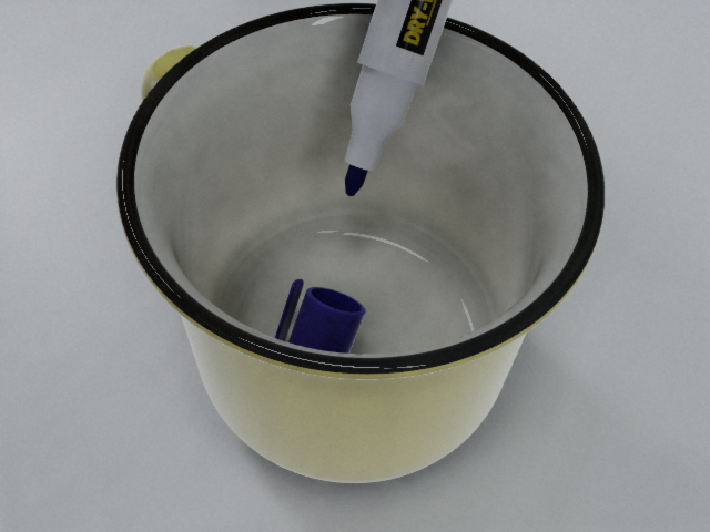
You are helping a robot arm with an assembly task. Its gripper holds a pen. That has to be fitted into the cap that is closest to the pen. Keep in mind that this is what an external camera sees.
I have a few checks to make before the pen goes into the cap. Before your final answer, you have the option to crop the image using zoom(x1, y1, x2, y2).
zoom(170, 50, 490, 370)
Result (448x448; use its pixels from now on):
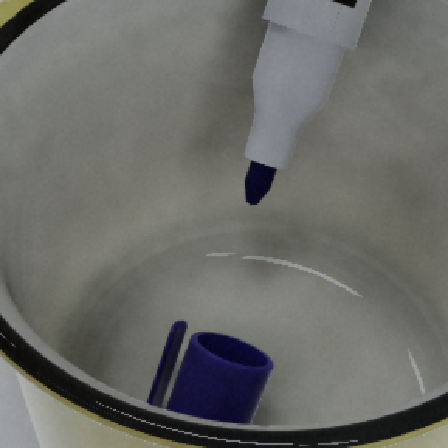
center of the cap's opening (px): (232, 349)
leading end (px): (250, 205)
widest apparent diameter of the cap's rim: 74 px
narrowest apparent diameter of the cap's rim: 23 px
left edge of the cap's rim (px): (197, 337)
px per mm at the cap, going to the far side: 1.7
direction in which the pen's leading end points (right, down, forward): [-0.32, 0.91, 0.28]
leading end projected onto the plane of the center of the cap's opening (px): (198, 349)
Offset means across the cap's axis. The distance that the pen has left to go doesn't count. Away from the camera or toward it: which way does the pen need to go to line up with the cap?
away
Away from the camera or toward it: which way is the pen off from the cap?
toward
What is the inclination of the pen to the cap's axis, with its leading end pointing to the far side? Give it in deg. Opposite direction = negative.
2
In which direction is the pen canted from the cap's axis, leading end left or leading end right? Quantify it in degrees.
right, 1 degree
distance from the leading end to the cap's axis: 8.5 mm
